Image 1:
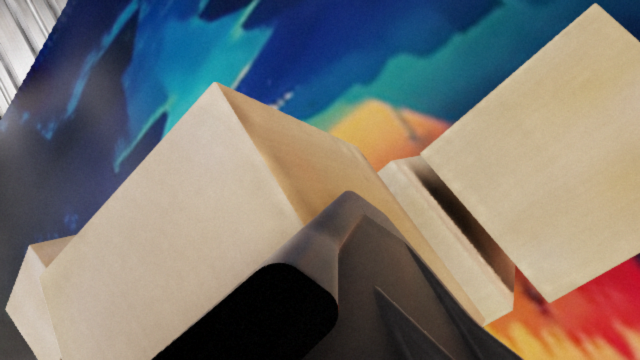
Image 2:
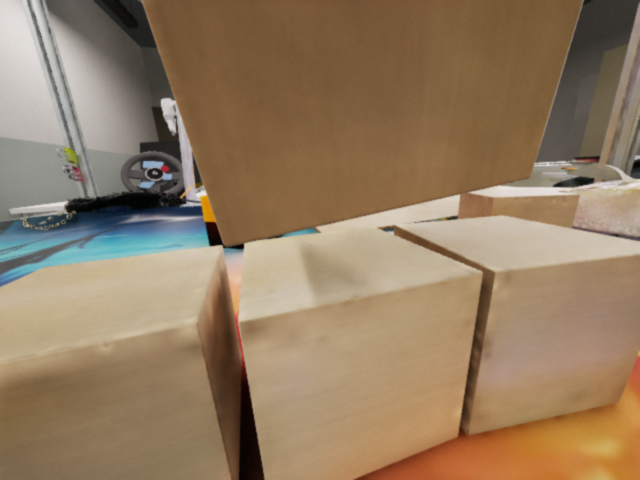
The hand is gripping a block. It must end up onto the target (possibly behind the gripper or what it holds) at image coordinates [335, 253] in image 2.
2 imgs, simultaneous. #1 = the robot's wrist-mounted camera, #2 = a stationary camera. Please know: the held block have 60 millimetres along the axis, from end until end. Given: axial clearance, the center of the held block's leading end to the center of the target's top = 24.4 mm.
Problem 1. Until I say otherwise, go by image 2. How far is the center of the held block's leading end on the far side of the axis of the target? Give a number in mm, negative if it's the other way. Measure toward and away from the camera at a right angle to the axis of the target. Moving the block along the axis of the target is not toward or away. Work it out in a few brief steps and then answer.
Image 2: leading end at [340, 177], target at [335, 253]
Image 1: leading end at [336, 283], target at [379, 280]
Let g be the gap along the axis, d the offset away from image 2's camera, and s the offset to the right in image 2
s ≈ 2.2 mm
In image 2 it looks 20.4 mm out along the axis: 0.94 g + 0.33 d - 0.01 s = 20.4
In image 1 it looks -7.9 mm across the axis (right is positive): 0.88 d - 0.48 s = -7.9
Solving: g = 24.5 mm, d = -7.8 mm
Answer: -7.8

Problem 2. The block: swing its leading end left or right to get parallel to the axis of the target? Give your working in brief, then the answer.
Leading end at [340, 177]
30 mm back along its center line: [330, 37]
If it were straight, that would be at [336, 47]
The difference has a component of 5.9 px left
At about 4.45 px/mm, that's 5.9 / 4.45 = 1.3 mm
Its back end leans asin(1.3 / 30) = 2° that way, so its leading end points right
Answer: left

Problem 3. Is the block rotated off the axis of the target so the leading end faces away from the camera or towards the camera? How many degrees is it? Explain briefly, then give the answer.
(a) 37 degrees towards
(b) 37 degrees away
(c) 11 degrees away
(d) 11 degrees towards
If it were straight, the block would be seen about 88° from end-on
It's seen about 77° from end-on
Its back end leans 88 - 77 = 11° towards the camera, so its leading end points away from the camera
Answer: c

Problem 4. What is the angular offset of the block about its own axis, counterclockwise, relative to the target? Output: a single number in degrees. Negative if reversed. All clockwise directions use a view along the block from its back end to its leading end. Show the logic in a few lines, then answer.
Across its leading end, its midline runs from [230, 198] to [430, 161]
Matched to the target, that would run from [230, 197] to [431, 161]
So it's rolled about 1° counterclockwise
Answer: 1
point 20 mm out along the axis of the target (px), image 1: [357, 302]
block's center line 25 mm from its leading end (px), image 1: [289, 296]
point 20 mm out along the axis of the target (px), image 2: [332, 192]
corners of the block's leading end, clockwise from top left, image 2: [232, 177], [381, 152], [531, 179], [224, 249]
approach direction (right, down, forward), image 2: [0.05, 0.96, 0.28]
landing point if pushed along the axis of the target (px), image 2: [342, 261]
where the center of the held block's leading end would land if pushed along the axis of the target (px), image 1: [365, 260]

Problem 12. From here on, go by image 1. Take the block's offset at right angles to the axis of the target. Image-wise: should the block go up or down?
Down

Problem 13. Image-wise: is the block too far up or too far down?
Too far up

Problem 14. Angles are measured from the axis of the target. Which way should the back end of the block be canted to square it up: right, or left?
It should be canted right.

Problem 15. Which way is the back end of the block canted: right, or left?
It's canted left.
